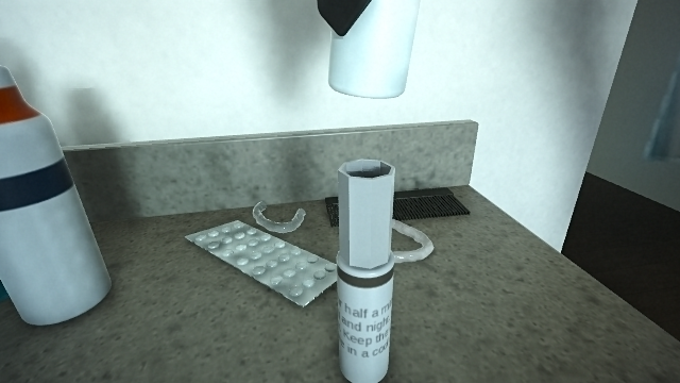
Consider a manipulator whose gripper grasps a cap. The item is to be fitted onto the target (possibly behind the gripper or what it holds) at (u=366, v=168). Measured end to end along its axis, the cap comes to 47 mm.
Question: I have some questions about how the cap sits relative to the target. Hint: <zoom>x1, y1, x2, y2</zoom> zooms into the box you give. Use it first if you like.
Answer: <zoom>290, 0, 540, 250</zoom>
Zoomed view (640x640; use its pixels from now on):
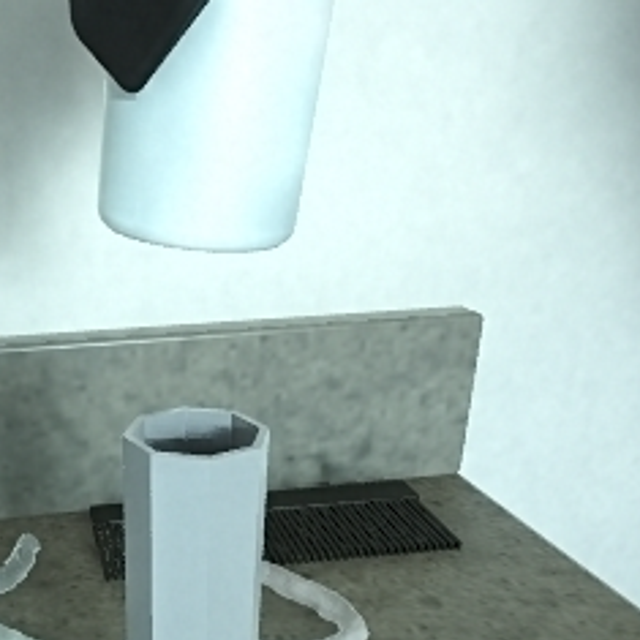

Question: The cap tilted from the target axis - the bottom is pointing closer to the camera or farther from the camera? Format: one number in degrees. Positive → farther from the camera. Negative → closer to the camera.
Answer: +3

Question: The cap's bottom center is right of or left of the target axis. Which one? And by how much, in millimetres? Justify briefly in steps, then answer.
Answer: Bottom at [193, 231], target at [196, 431]
Gap along the axis ≈ 32.2 mm
Pushed straight on, it lands at [191, 430]
Its miss has a component of 4.6 px left
Scale that way ≈ 6.0 px/mm
Offset = 4.6 / 6.0 = 0.8 mm
Final answer: Left, 0.8 mm

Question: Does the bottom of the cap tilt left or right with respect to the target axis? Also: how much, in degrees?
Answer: Left, 6°

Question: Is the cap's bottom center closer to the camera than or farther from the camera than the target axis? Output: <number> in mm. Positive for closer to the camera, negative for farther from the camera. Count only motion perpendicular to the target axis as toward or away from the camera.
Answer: -0.5
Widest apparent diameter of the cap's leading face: 194 px
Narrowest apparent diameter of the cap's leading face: 40 px
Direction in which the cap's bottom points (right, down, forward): [-0.08, 0.88, 0.47]
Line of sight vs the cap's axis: 79°
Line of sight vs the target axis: 69°
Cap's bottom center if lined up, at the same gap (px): [199, 232]
